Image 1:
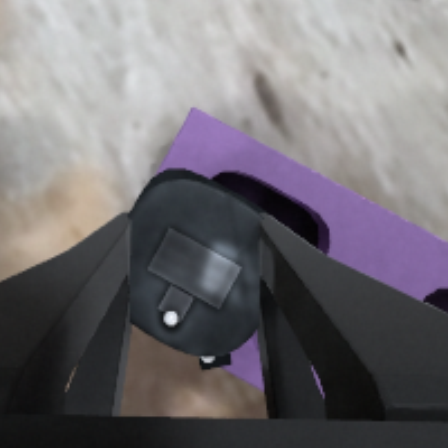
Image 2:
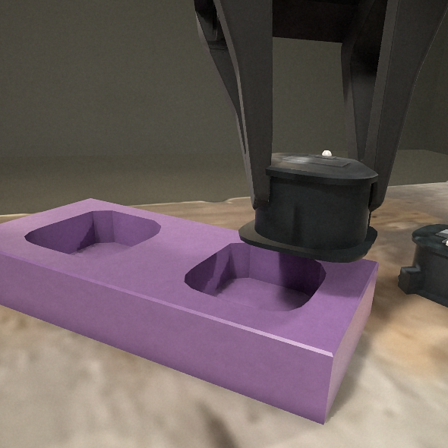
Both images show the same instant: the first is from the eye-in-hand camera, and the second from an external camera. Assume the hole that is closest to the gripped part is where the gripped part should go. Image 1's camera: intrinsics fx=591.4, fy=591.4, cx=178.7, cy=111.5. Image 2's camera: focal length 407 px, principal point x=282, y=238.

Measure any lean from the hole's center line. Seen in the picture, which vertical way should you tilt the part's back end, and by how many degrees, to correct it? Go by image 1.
Up, 2°

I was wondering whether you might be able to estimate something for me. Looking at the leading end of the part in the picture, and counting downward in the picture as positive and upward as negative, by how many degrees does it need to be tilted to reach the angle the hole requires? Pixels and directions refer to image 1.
+2°

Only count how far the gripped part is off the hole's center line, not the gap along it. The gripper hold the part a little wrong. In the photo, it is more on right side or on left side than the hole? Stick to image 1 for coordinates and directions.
Left side

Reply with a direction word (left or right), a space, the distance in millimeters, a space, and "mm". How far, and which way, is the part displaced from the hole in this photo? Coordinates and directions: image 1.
left 14.1 mm
